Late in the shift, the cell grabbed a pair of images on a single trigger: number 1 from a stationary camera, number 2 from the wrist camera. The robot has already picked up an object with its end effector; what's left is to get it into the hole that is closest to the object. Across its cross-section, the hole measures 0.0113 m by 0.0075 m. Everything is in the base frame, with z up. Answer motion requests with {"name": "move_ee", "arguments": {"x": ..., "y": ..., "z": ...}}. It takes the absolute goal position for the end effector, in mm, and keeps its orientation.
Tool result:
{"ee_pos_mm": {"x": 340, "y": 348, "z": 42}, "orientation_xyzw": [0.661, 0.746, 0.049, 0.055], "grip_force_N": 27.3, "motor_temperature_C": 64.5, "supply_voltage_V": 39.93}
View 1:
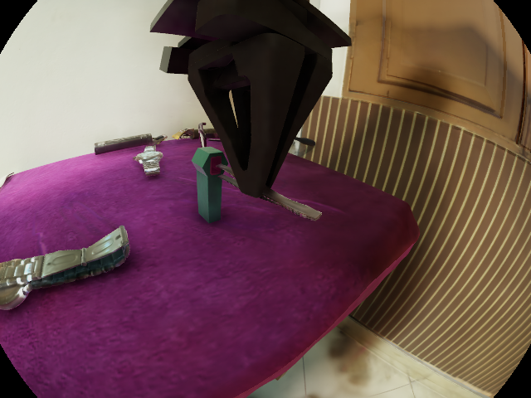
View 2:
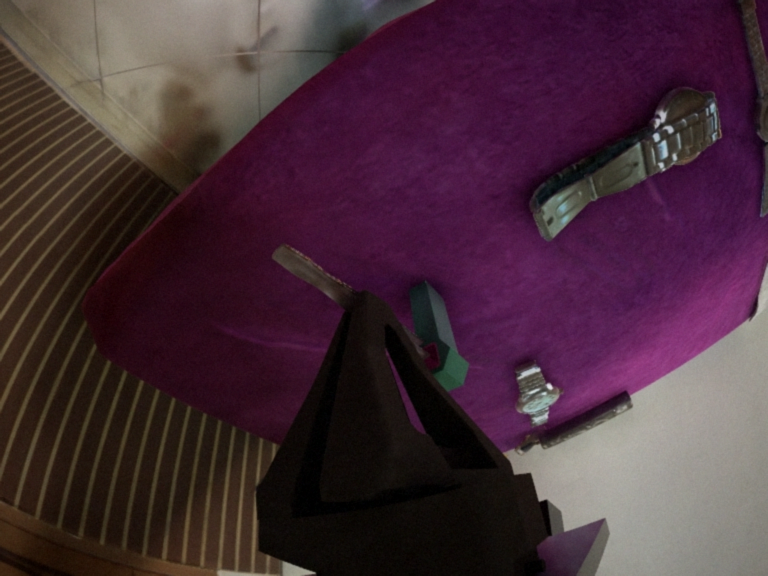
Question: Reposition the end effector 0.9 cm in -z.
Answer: {"name": "move_ee", "arguments": {"x": 340, "y": 348, "z": 33}}
